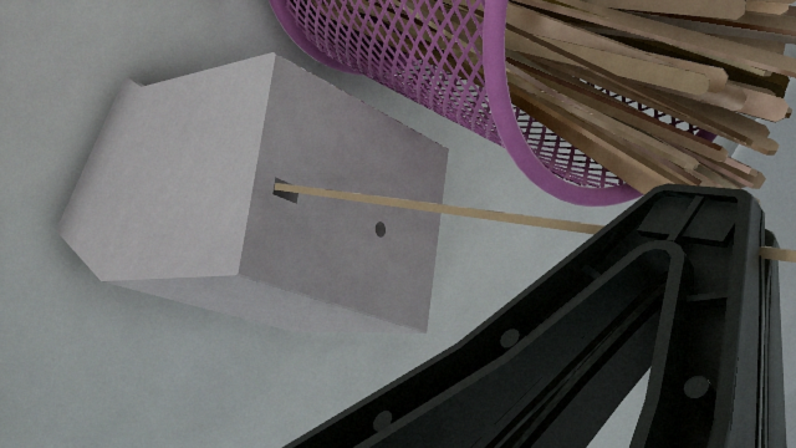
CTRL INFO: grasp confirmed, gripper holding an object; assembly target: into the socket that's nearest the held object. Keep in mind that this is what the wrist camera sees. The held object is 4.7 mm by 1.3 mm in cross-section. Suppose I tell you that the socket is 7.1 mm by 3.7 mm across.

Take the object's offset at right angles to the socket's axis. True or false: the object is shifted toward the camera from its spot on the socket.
True
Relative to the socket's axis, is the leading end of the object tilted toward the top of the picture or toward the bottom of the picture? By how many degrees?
up, 9°
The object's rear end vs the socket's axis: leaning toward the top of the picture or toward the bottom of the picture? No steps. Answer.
down
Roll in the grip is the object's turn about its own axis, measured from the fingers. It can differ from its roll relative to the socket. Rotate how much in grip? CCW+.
-35°
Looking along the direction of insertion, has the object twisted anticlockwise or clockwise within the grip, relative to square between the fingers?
anticlockwise
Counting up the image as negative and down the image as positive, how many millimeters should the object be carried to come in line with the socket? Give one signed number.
+1.0 mm
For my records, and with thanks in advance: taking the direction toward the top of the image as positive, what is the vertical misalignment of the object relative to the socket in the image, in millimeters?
+1.0 mm
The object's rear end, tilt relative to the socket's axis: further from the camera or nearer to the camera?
nearer
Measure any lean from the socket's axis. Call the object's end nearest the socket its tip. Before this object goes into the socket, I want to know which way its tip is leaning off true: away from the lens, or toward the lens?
Away from the lens
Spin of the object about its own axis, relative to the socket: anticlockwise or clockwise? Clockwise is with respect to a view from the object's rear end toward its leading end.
anticlockwise
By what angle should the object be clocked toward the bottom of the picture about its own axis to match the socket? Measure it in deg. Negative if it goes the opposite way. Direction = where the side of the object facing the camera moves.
-13
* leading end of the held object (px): [280, 186]
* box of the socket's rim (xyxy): [272, 177, 299, 204]
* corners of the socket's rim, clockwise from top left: [275, 177], [299, 187], [296, 204], [272, 194]
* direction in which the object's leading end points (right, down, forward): [-0.66, -0.11, 0.74]
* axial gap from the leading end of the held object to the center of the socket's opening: 5.7 mm
